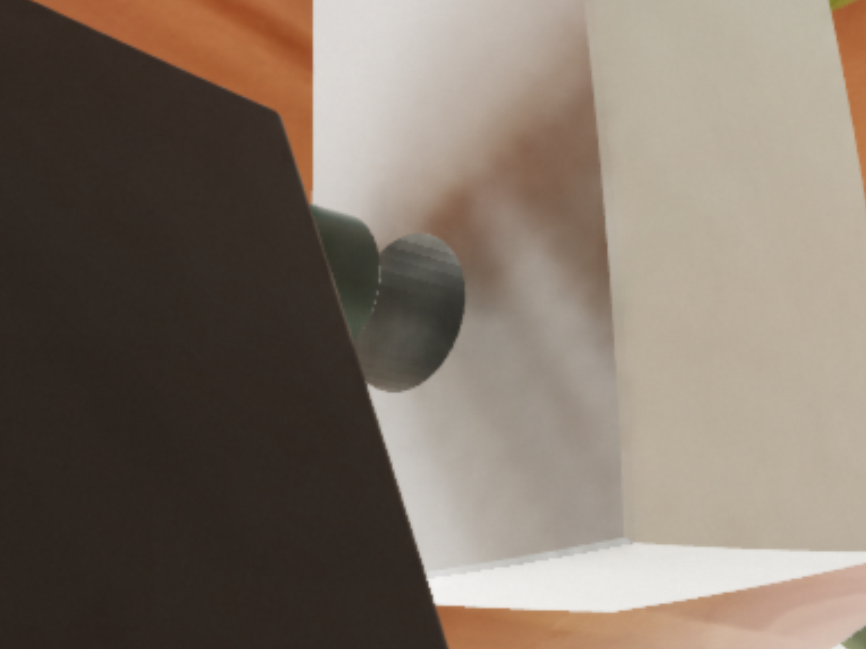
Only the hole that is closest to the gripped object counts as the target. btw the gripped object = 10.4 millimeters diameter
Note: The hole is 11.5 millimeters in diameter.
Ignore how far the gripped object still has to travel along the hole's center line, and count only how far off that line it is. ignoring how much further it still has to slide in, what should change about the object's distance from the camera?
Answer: make it closer

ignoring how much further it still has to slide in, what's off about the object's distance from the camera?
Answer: it's too far

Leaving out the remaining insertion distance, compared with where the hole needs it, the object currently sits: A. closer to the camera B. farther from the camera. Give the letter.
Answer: B
